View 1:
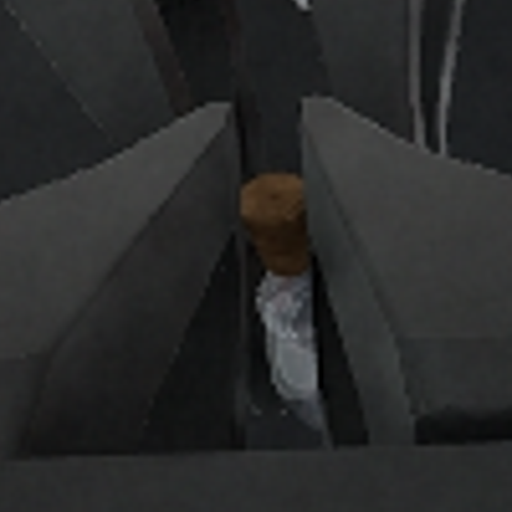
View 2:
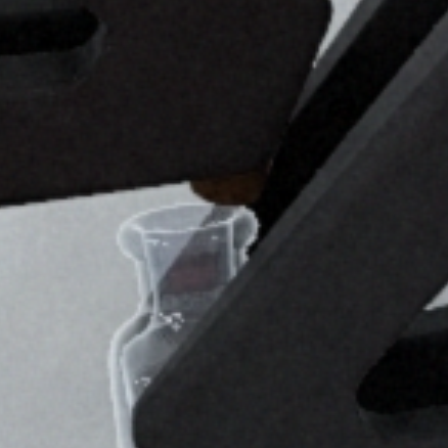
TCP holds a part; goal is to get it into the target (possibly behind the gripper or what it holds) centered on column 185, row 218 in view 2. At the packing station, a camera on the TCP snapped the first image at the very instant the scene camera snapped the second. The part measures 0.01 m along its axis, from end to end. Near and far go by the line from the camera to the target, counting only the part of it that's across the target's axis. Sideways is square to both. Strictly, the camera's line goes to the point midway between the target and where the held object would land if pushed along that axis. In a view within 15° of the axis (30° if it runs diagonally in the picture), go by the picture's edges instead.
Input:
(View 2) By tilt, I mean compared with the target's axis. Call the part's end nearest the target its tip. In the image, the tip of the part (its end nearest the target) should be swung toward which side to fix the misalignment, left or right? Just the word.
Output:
right
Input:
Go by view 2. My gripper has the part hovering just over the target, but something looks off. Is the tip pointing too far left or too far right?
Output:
Too far left.
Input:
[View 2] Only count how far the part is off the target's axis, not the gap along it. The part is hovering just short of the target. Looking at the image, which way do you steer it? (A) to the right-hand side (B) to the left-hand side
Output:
B
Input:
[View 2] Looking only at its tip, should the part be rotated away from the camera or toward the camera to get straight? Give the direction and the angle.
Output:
Toward the camera, 5°
